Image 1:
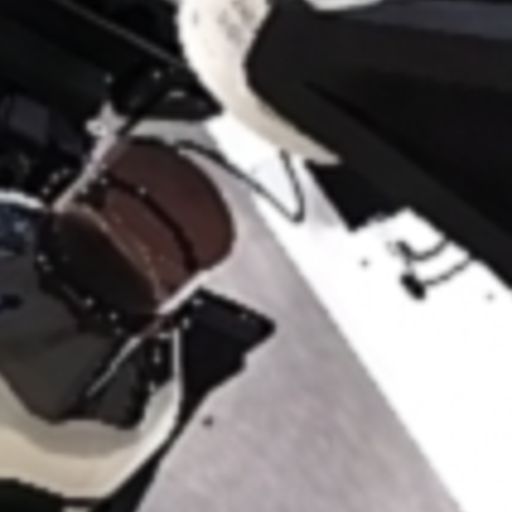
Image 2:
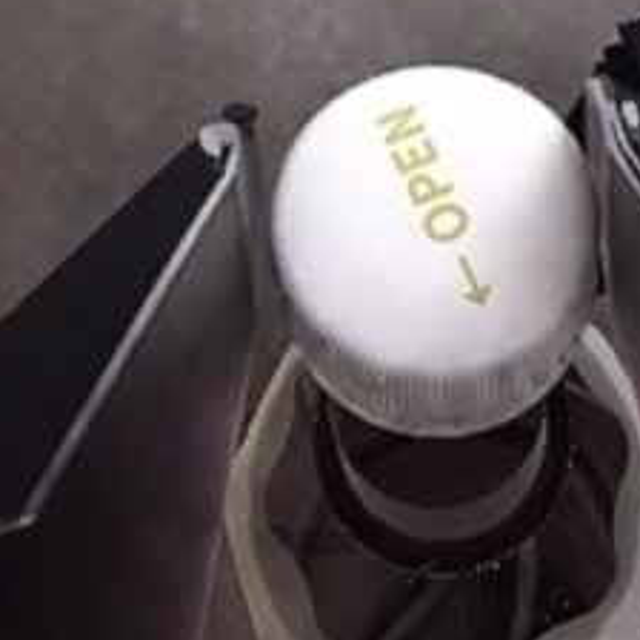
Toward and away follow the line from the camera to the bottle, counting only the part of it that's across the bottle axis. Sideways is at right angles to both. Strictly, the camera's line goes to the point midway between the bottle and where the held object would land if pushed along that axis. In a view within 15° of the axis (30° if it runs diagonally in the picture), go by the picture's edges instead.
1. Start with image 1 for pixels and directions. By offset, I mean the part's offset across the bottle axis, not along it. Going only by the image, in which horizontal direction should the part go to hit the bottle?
Rightward
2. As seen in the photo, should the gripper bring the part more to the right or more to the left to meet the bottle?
It should bring it more to the right.
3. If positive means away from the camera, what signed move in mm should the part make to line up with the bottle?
-0.9 mm
